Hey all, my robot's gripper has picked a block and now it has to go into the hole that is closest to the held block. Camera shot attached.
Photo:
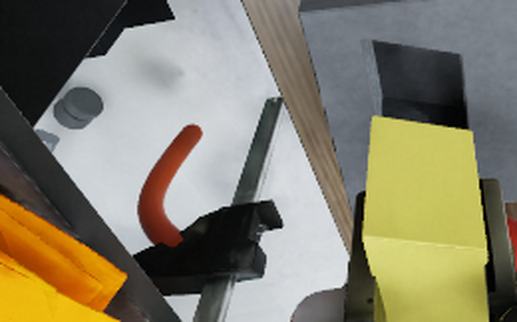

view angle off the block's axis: 45.7°
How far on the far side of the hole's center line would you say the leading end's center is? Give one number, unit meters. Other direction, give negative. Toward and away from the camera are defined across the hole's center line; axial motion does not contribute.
0.008
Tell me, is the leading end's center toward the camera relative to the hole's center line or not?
no
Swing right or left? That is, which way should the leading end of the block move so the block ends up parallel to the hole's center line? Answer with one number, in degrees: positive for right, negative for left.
-0.9
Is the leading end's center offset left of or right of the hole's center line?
right
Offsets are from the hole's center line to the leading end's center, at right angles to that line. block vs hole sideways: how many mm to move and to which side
2 mm, left
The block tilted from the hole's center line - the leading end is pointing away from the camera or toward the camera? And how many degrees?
0.3° away
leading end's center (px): [429, 172]
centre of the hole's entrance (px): [419, 100]
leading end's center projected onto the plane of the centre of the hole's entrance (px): [426, 119]
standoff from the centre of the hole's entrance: 0.024 m
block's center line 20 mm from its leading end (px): [432, 228]
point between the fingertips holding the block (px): [431, 208]
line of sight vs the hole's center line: 39.2°
